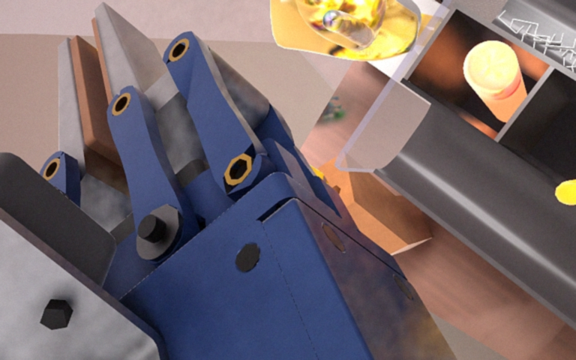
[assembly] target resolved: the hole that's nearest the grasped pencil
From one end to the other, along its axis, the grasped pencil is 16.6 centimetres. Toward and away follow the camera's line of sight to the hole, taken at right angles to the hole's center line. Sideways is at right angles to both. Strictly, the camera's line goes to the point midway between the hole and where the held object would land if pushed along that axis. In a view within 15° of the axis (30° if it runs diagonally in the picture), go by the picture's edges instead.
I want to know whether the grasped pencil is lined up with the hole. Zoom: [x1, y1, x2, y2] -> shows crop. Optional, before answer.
[280, 130, 380, 230]
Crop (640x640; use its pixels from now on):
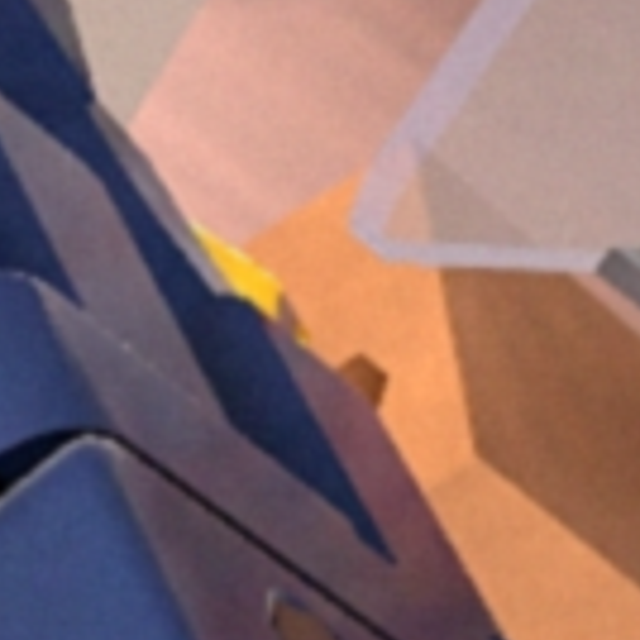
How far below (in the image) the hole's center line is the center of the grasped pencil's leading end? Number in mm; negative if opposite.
-1.9
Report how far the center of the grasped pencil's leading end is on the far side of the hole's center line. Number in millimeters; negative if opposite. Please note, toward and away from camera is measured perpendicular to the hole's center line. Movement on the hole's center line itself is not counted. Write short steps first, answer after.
Leading end at (303, 339), hole at (345, 401)
Gap along the axis ≈ 3.1 mm
Pushed straight in, it lands at (324, 357)
Its miss has a component of 43.8 px farther from the camera
Scale that way ≈ 7.61 px/mm
Offset = 43.8 / 7.61 = 5.8 mm
=> +5.8
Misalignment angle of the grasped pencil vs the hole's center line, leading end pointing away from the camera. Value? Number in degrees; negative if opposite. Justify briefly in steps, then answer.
Leading end at (303, 339)
10 mm back along its center line: (252, 308)
If it were straight, that would be at (231, 282)
The difference has a component of 26.5 px closer to the camera
At about 7.46 px/mm, that's 26.5 / 7.46 = 3.6 mm
Its tail end leans asin(3.6 / 10) = 21° that way, so its leading end points farther from the camera
=> +21
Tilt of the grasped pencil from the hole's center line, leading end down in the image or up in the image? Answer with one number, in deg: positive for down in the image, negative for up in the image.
-4
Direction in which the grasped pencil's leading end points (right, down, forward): [0.48, 0.26, 0.84]
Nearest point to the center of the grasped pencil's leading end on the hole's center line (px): (323, 384)
